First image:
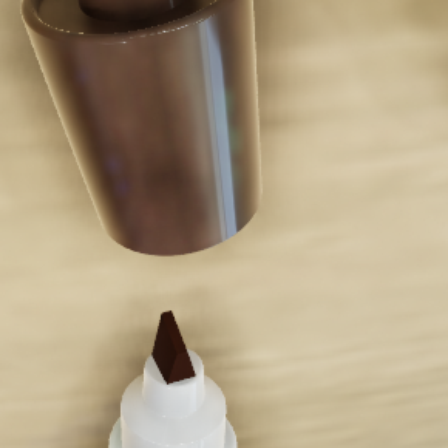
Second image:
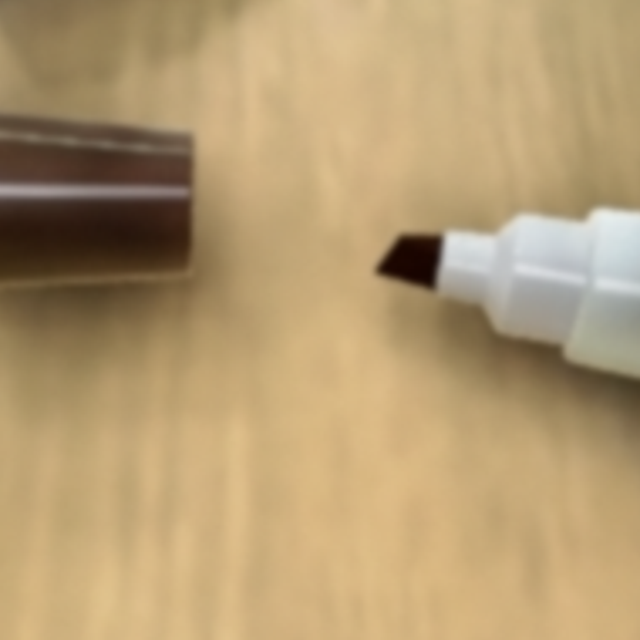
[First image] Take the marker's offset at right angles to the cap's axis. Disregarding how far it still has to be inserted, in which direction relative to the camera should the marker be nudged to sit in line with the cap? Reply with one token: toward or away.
toward
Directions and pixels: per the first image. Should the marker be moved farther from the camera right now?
No
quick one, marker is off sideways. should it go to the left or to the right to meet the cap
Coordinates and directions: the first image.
to the right
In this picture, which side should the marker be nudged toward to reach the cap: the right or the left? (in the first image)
It should be nudged toward the right.
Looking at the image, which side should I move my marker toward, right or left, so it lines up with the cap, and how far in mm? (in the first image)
Right, 3.5 mm
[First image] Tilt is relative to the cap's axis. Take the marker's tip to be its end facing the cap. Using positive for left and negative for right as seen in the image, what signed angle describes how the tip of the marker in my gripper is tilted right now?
-10°
